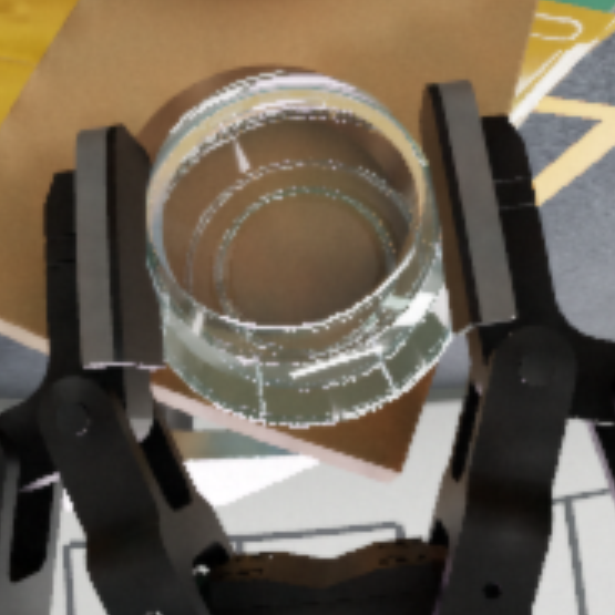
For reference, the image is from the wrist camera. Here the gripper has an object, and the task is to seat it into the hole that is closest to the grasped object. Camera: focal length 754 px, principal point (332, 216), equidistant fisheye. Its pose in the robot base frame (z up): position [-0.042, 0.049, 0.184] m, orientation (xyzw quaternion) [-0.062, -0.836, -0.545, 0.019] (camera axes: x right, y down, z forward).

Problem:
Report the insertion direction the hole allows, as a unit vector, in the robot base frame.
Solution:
[0.09, 1.00, 0.00]

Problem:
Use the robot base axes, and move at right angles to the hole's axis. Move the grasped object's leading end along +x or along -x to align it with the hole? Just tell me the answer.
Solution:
+x

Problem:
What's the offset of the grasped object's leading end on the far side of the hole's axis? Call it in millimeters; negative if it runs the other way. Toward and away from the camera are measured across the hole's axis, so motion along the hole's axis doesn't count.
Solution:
-21.2

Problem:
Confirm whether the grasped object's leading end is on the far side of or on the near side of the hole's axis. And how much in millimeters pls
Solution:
near side, 21.2 mm

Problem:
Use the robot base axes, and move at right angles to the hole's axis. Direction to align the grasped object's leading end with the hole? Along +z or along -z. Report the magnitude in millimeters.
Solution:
-z, 21.0 mm

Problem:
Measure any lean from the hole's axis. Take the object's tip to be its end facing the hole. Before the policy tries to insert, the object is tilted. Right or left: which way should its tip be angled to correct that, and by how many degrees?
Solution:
Left, 4 degrees

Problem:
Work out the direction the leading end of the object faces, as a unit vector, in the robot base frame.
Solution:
[0.03, 1.00, -0.01]

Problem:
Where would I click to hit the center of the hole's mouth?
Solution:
(264, 187)

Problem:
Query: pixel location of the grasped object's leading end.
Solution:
(305, 270)

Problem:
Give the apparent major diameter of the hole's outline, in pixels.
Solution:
298 px

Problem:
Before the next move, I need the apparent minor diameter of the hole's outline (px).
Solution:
267 px

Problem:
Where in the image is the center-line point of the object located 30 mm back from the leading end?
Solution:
(288, 210)

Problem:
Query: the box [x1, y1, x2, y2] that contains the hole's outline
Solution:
[117, 64, 414, 334]

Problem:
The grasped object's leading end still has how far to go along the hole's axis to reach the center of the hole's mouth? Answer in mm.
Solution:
4.0 mm

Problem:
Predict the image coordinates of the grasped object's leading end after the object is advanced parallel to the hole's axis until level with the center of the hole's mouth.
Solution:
(305, 277)

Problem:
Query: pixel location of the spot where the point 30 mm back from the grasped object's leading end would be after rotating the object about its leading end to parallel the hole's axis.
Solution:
(300, 206)

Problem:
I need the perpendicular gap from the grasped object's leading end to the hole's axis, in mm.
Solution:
22.1 mm
